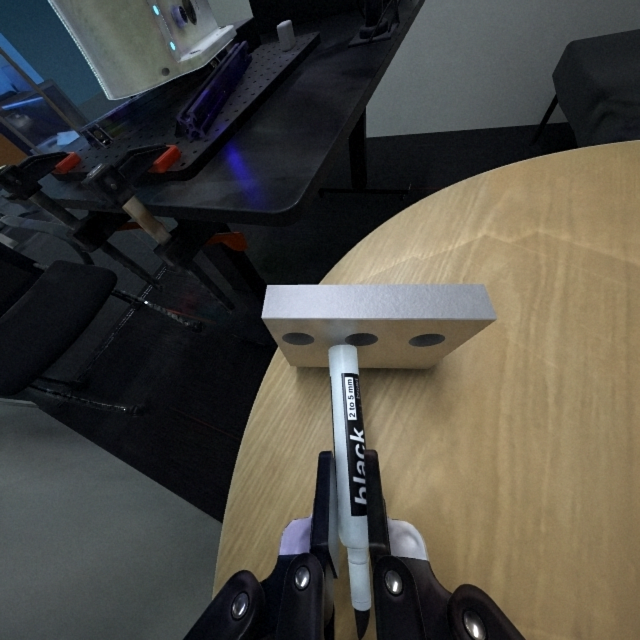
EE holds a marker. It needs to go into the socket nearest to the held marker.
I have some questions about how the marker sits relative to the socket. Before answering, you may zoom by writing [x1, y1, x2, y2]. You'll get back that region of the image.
[260, 270, 450, 460]
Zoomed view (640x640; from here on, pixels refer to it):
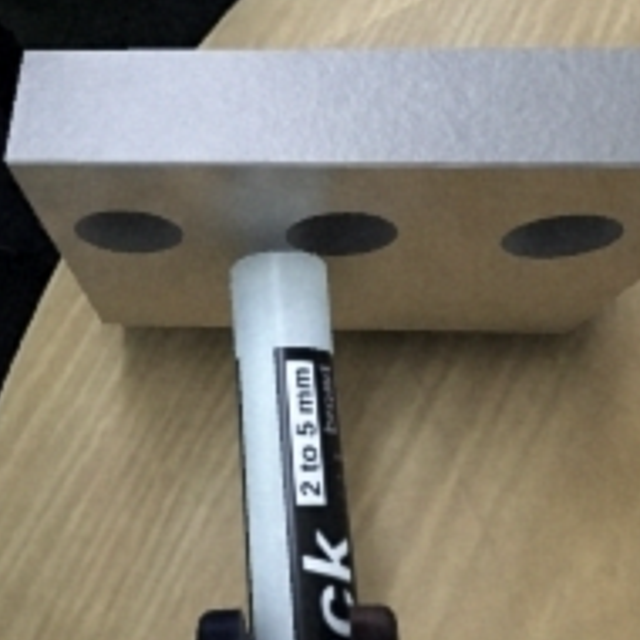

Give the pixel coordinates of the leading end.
(277, 267)

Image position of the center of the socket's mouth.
(340, 235)

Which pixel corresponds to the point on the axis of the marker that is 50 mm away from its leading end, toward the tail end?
(299, 558)

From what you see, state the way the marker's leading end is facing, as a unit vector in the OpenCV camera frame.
[-0.02, -0.87, 0.48]

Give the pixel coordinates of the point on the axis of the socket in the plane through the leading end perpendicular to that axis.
(342, 254)

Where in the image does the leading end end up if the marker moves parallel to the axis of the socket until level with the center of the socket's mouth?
(277, 250)

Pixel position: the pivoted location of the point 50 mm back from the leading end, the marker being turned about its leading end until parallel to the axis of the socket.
(281, 558)

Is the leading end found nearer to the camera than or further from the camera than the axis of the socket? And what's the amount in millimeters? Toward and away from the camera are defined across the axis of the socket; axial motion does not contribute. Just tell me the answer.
Further, 7 mm

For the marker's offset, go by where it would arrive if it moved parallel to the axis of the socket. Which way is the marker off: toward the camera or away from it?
Away from the camera, 7 mm.

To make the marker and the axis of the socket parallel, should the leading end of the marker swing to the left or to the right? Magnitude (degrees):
Right, 3°

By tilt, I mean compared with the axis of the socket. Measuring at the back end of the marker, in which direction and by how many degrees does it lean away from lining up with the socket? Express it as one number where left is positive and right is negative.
-3°

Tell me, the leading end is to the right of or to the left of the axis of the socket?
Left

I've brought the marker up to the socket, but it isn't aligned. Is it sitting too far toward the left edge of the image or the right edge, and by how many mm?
The left edge, 12 mm

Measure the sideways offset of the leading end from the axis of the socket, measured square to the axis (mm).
14 mm
